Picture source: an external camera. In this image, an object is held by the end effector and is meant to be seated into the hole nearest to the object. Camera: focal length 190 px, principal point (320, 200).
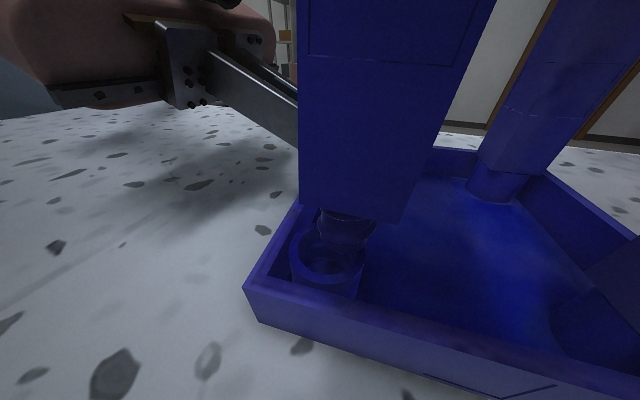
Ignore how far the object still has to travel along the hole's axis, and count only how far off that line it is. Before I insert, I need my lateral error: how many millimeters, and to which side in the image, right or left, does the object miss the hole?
6.5 mm, right
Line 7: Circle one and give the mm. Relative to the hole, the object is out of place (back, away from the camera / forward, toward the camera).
Back, away from the camera, 5.9 mm
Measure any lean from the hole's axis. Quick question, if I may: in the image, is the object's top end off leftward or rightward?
It is off 3° rightward.
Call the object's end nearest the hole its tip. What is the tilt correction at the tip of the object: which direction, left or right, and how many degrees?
Right, 3°
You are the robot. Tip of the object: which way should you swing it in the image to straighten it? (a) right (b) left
a
